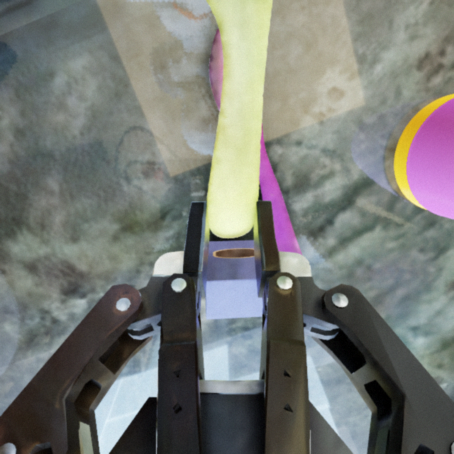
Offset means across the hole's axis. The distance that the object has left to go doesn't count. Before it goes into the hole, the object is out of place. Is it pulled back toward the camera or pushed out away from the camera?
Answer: Pulled back
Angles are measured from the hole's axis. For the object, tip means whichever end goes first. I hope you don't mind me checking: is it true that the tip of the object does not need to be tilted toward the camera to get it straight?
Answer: No
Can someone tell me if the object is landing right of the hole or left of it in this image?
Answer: It's landing left of it.
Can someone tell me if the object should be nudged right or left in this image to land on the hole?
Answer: It should be nudged right.
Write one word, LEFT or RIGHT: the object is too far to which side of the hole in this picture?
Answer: LEFT
